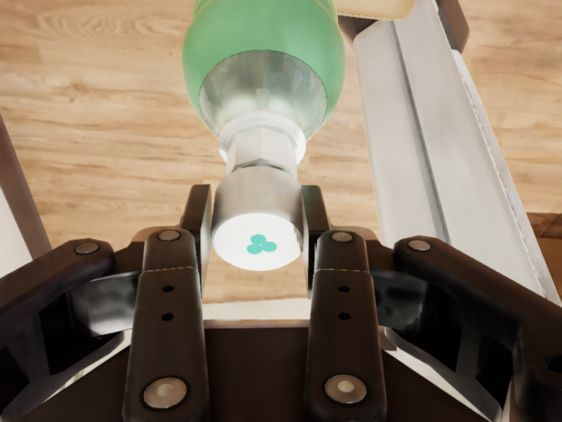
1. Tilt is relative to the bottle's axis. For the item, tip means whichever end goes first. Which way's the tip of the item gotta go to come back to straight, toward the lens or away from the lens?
Toward
